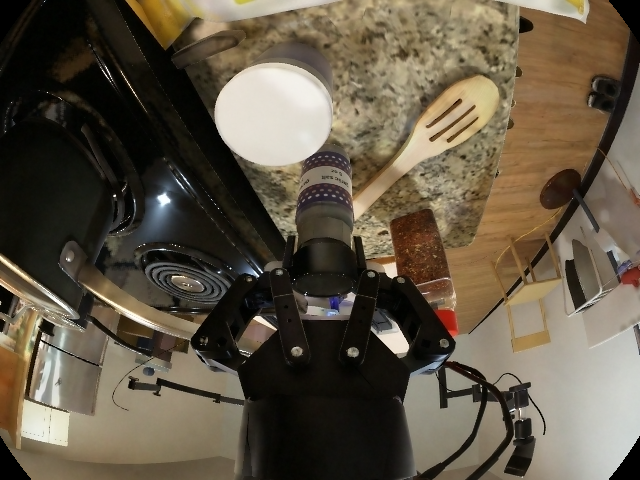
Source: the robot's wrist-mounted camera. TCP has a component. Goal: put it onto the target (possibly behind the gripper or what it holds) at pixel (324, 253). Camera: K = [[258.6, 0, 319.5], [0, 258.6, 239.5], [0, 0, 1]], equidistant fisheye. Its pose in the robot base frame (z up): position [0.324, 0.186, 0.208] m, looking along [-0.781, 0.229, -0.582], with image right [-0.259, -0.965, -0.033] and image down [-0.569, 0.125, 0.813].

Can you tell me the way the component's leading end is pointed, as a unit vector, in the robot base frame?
[0.03, 0.00, -1.00]
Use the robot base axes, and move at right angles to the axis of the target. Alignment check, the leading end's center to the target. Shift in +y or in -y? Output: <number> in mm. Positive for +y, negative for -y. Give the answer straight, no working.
0.9
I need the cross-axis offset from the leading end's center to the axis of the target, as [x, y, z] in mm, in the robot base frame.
[-1.4, 0.9, 0.0]
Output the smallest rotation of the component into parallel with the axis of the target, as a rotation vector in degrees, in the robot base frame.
[0, 2, 0]
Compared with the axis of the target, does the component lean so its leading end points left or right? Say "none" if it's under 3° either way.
none
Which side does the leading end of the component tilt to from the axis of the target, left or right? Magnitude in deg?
0°
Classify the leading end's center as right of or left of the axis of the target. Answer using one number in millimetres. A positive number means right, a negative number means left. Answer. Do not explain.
0.5
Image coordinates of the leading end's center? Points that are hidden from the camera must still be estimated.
[325, 259]
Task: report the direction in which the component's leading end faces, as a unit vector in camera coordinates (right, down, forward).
[0.03, -0.83, 0.56]
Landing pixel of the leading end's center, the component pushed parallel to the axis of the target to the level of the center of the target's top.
[325, 252]
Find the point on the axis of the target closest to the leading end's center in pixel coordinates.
[324, 260]
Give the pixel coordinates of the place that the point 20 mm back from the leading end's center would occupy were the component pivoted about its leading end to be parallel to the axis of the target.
[324, 285]
